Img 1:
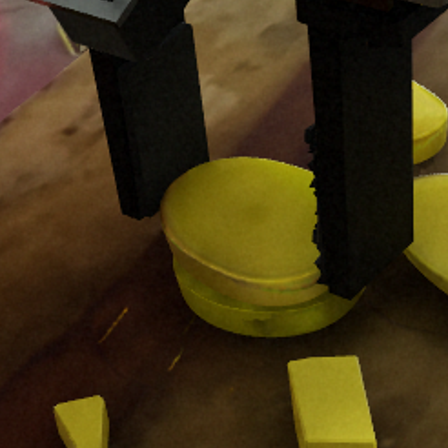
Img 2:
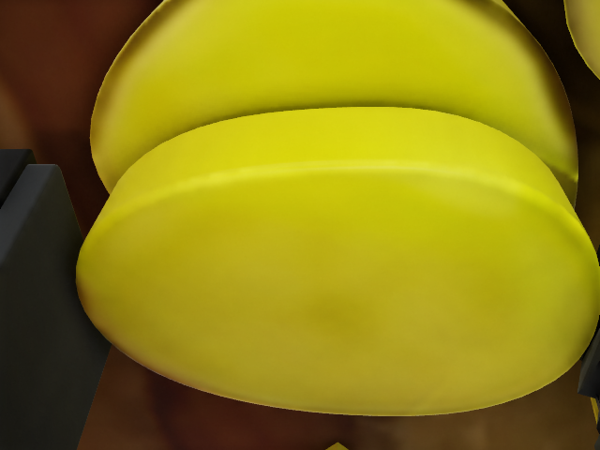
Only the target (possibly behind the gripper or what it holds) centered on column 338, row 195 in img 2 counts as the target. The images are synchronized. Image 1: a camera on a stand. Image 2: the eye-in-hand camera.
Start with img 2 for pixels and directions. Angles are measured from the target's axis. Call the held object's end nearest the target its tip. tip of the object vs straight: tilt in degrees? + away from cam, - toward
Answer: -4°

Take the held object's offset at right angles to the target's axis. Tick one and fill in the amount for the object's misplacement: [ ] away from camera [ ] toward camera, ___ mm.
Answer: Away from camera, 5.2 mm

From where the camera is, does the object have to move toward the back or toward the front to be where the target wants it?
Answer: front

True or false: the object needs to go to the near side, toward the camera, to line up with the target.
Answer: True
